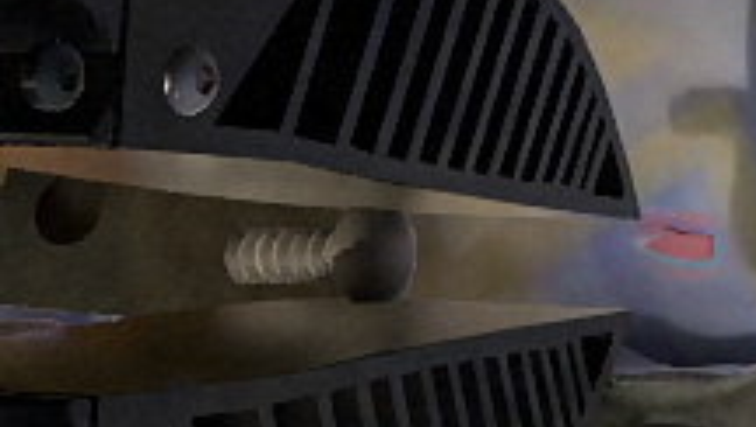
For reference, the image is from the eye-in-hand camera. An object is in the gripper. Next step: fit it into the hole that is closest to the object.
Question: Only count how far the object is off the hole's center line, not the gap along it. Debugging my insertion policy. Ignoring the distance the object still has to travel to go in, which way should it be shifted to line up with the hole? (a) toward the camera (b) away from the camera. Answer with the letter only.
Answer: b

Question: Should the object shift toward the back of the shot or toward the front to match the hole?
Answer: Toward the back

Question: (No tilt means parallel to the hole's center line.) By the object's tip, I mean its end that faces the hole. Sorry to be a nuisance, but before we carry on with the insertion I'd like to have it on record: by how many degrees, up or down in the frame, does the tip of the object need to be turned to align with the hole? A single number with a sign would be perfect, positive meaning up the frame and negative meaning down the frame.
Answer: +15°

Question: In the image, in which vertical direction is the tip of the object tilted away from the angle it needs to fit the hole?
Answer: Down

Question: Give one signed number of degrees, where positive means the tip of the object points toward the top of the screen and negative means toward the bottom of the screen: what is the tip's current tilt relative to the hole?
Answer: -15

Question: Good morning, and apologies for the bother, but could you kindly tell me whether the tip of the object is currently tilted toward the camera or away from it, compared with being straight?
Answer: Toward
